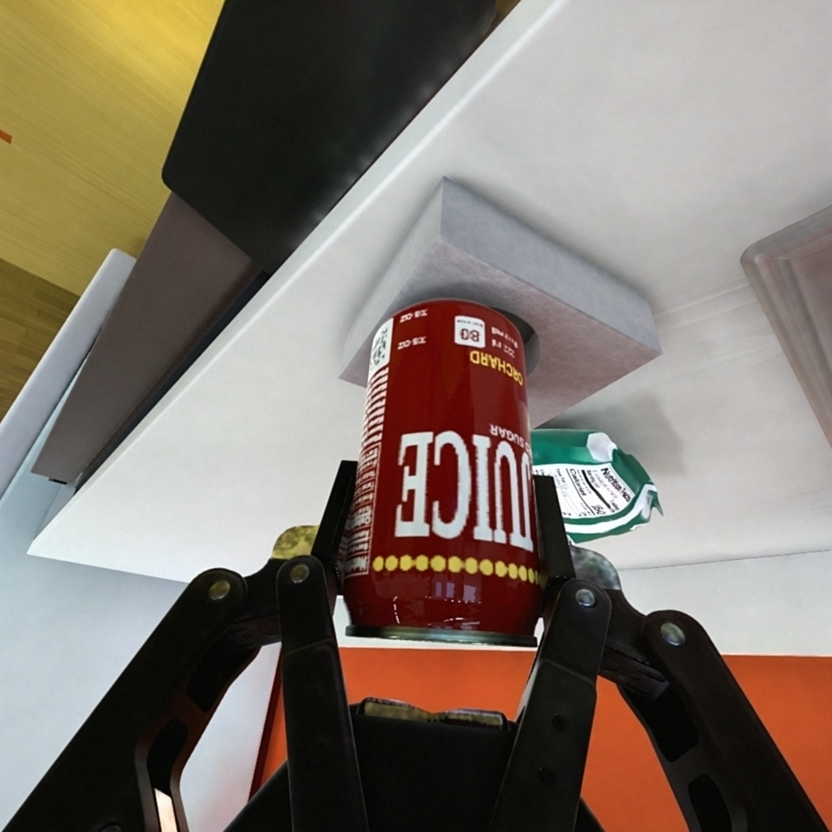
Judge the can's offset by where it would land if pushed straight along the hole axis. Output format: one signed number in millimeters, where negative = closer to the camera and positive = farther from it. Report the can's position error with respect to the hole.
-13.7
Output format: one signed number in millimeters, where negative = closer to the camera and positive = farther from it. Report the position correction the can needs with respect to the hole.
13.7
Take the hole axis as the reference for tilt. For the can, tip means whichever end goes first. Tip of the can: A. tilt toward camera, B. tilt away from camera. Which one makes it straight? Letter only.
B
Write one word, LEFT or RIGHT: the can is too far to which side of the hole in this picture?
LEFT
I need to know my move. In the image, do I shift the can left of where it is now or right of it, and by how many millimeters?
Right of it, 8.5 mm
